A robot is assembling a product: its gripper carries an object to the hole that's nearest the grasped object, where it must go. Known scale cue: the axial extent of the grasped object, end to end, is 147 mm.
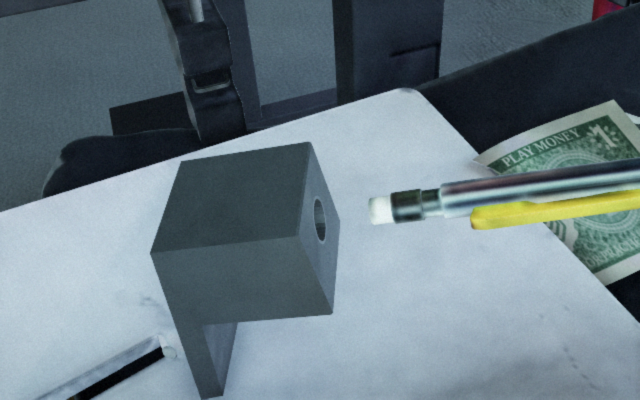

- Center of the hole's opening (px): (319, 219)
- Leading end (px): (370, 211)
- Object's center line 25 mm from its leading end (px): (482, 196)
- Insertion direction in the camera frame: [-0.96, 0.12, 0.25]
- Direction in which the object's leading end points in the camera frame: [-0.96, 0.13, 0.25]
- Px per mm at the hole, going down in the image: 4.2
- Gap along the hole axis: 12.6 mm
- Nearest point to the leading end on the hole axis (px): (372, 213)
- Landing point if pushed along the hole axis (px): (317, 218)
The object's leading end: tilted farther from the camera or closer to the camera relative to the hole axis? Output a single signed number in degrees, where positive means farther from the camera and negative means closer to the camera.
0
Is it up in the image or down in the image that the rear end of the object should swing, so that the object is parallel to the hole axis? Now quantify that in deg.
1° down
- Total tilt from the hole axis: 1°
